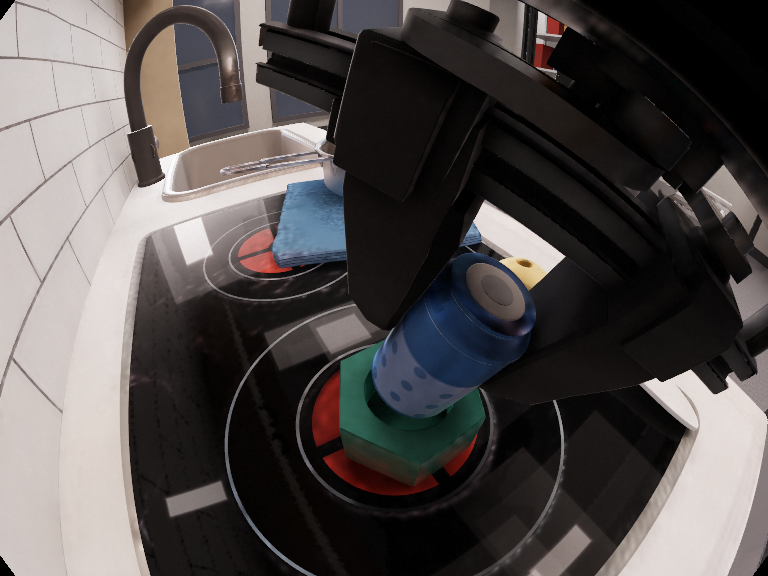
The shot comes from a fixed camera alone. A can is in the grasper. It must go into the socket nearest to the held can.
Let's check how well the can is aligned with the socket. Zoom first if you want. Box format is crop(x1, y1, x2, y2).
crop(300, 190, 600, 490)
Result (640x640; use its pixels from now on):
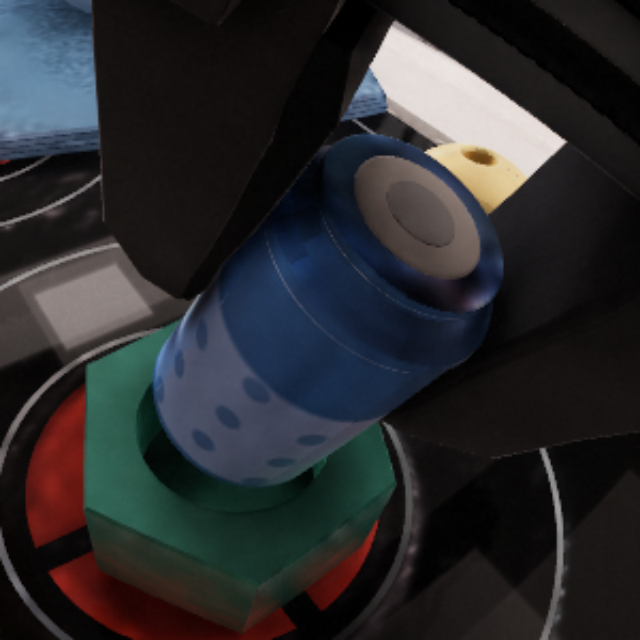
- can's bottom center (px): (240, 400)
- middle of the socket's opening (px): (234, 423)
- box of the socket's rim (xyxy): [135, 348, 331, 511]
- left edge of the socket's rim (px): (137, 410)
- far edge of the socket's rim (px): (244, 349)
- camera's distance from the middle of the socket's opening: 8.3 cm
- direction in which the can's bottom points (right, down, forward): [-0.34, 0.62, 0.71]
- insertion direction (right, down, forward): [-0.01, 0.78, 0.63]
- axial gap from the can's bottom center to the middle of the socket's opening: 5 mm
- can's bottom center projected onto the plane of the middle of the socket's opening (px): (237, 422)
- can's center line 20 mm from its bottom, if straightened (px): (256, 275)

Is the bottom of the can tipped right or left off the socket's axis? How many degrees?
21° left

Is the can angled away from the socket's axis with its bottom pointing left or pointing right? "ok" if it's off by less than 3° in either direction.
left

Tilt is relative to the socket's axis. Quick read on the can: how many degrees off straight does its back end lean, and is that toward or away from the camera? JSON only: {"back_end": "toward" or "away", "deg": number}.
{"back_end": "toward", "deg": 7}

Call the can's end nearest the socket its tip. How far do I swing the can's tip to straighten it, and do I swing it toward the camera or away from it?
7°, toward the camera
